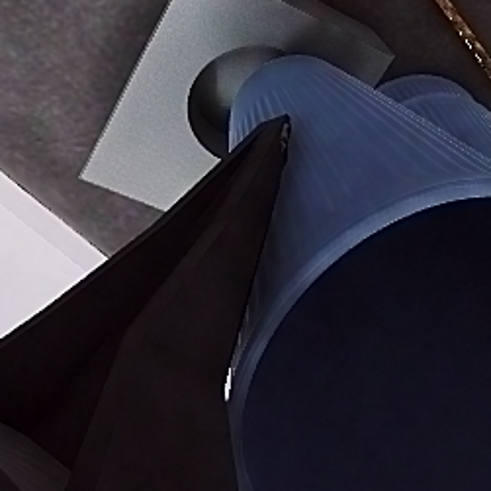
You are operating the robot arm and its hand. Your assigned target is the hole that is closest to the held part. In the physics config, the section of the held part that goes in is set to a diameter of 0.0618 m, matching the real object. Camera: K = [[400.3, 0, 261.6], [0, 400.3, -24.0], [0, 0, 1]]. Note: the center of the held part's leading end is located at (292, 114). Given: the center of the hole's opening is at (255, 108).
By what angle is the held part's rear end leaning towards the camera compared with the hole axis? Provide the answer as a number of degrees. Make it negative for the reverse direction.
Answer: 4

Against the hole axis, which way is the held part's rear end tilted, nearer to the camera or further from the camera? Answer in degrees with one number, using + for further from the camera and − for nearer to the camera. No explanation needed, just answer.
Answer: -4

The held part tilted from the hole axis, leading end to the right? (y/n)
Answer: No

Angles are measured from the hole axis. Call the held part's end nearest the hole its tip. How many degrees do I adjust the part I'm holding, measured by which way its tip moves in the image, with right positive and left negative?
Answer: 9°

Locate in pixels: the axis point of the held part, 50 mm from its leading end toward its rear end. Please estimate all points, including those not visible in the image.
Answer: (334, 187)

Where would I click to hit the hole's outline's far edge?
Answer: (264, 165)

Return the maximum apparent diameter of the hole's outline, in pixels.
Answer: 135 px

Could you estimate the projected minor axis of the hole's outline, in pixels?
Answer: 120 px

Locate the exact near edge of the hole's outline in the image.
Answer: (245, 46)

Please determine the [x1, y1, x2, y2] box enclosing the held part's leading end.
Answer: [230, 54, 350, 172]

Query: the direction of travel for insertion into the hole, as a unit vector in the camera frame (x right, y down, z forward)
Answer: [-0.06, -0.23, 0.97]

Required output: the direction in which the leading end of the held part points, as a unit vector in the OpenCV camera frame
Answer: [-0.20, -0.15, 0.97]

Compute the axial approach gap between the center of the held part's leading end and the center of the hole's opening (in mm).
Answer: 8 mm

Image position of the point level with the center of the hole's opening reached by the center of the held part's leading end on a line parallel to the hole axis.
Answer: (290, 104)

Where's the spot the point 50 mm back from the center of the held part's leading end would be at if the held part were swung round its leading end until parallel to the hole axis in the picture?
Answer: (312, 201)
